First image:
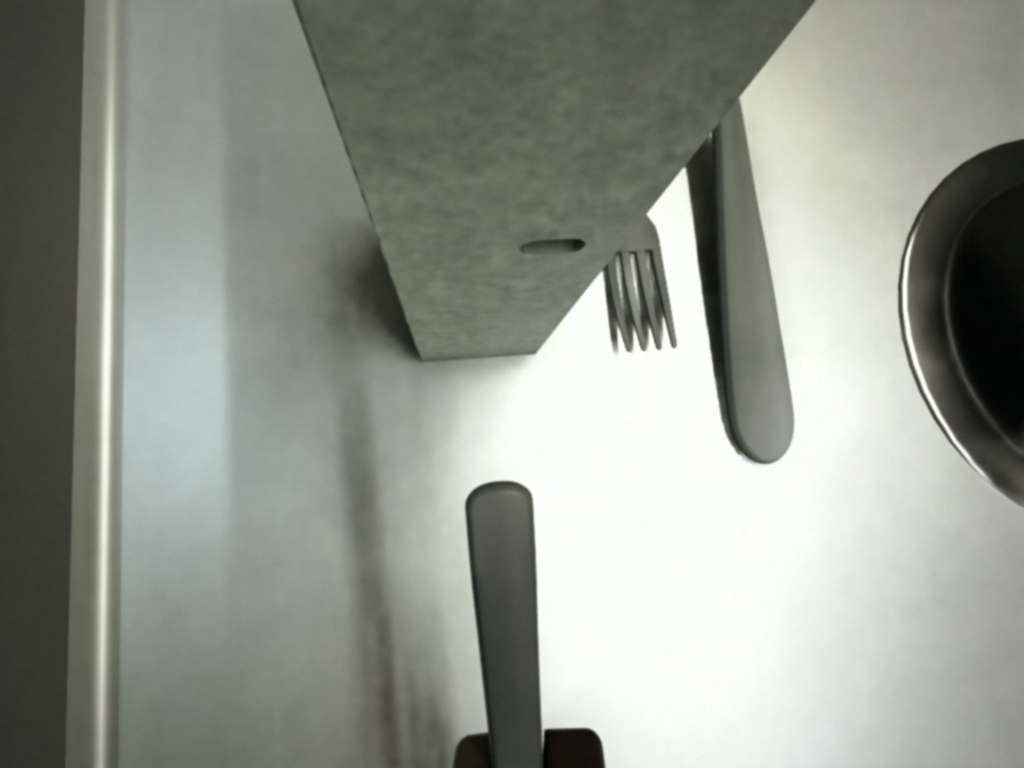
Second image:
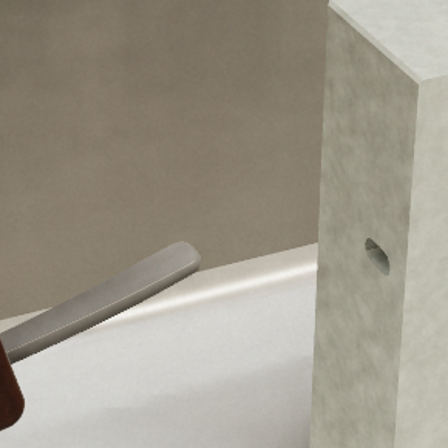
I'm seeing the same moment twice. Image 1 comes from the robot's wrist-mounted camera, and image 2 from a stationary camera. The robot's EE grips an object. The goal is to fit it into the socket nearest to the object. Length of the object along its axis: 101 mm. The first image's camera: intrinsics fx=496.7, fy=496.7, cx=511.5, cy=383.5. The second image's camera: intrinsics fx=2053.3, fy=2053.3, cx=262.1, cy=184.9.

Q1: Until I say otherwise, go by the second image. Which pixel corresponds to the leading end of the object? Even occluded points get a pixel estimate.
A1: [196, 251]
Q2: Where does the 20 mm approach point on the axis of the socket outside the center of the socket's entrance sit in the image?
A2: [259, 286]
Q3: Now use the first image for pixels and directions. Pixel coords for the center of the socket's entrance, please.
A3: [552, 246]
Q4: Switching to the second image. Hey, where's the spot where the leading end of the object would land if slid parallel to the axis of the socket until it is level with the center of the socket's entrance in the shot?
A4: [350, 214]
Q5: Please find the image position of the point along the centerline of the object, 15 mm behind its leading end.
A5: [109, 298]
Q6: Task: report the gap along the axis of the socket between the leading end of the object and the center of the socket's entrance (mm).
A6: 26 mm
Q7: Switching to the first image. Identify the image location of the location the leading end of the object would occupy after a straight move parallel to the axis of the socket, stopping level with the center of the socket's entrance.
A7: [476, 241]
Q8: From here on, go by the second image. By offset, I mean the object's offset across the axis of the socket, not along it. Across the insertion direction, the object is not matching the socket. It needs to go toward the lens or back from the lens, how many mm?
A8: Toward the lens, 6 mm.
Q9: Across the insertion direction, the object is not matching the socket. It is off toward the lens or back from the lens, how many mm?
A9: Back from the lens, 6 mm.
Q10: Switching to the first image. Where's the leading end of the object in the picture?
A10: [497, 482]
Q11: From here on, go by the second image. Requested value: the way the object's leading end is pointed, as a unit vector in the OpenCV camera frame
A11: [0.86, -0.46, 0.21]
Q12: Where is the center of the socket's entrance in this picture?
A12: [377, 256]
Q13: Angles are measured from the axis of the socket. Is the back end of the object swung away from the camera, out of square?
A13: Yes
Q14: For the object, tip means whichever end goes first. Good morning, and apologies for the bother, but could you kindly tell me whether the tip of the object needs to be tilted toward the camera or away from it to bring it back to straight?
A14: Away
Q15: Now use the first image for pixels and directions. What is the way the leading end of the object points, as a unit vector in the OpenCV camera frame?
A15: [-0.06, -0.98, -0.17]
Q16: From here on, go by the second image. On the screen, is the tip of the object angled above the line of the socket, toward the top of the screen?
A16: Yes
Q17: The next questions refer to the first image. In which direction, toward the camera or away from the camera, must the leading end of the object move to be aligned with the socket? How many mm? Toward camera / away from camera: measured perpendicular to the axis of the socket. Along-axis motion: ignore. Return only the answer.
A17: away, 4 mm
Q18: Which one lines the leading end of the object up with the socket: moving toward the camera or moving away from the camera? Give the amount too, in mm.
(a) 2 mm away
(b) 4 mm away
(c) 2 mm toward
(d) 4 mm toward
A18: b
